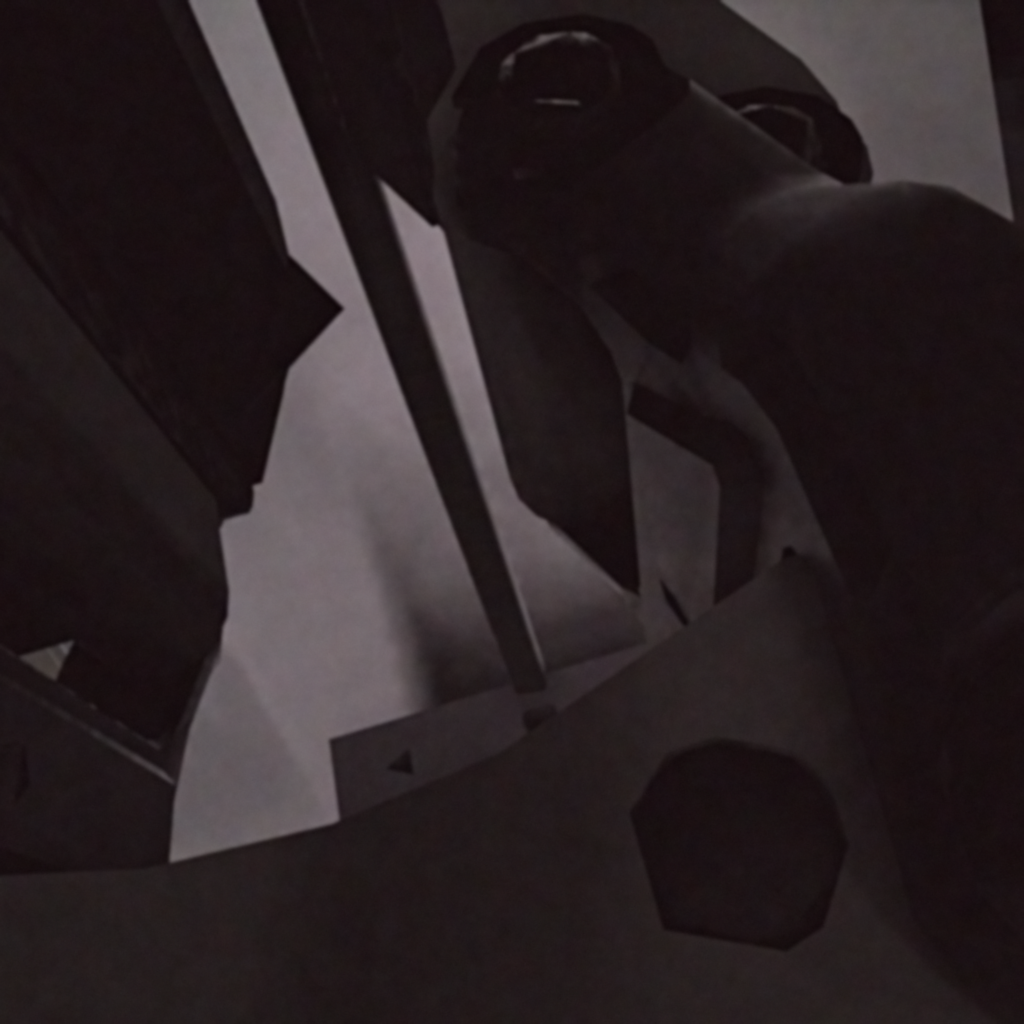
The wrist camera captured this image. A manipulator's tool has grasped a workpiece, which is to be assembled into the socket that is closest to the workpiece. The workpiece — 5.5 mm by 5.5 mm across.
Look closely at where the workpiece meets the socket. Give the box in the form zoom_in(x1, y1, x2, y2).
zoom_in(400, 540, 620, 760)
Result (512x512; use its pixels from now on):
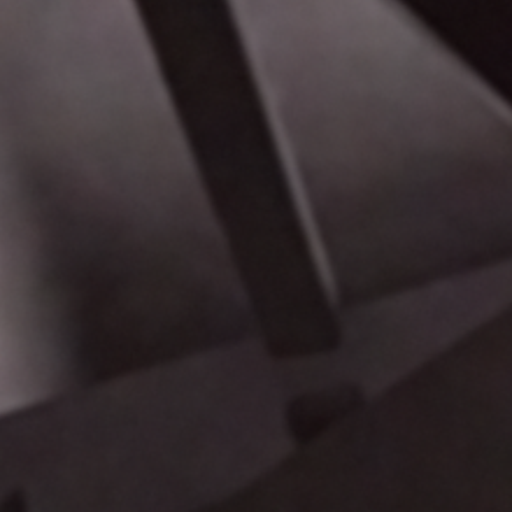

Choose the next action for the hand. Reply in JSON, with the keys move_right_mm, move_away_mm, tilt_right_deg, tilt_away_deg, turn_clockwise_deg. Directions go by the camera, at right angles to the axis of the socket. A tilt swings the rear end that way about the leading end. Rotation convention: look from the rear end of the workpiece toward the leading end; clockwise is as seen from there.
{"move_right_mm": -0.5, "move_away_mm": 0.1, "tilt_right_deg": 0, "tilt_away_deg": 1, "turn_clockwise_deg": -8}

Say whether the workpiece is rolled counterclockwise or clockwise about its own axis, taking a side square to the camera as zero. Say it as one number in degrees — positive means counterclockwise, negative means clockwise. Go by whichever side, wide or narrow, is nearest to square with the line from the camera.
-11

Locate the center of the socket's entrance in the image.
(329, 423)

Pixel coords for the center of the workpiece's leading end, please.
(304, 331)

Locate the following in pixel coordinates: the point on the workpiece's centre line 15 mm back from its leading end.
(264, 218)

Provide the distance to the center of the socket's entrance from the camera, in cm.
19.1 cm

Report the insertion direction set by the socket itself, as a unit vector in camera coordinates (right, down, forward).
[0.19, 0.62, 0.76]

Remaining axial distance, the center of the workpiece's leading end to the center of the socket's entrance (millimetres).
13.3 mm

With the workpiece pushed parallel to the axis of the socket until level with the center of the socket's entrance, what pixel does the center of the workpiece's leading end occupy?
(335, 422)
